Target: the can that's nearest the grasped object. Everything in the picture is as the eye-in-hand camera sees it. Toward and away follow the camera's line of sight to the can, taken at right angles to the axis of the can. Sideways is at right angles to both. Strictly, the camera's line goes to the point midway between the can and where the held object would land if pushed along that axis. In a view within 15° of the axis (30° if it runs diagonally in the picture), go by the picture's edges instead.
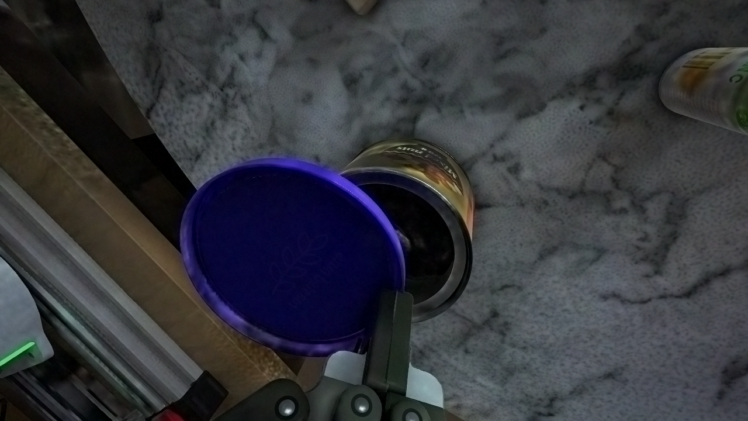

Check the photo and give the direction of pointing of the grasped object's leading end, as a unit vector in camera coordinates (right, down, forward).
[0.18, -0.45, 0.87]

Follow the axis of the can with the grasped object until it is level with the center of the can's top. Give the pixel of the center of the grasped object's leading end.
(331,221)

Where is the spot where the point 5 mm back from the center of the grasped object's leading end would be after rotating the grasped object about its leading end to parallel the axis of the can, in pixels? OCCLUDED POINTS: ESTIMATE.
(290,268)

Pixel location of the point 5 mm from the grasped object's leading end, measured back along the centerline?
(291,269)

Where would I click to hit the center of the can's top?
(380,254)

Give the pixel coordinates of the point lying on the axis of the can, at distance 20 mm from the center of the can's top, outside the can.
(369,277)

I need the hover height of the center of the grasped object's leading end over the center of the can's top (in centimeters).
3.76 cm

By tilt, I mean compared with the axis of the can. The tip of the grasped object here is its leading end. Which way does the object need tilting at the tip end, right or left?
Right

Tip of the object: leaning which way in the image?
Left

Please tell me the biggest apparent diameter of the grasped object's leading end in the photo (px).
221 px

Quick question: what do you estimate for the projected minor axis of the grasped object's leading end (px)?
171 px

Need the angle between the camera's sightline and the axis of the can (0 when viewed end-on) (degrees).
34 deg

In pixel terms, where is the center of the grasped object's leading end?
(296,261)

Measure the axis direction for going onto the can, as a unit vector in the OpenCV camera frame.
[0.26, -0.40, 0.88]
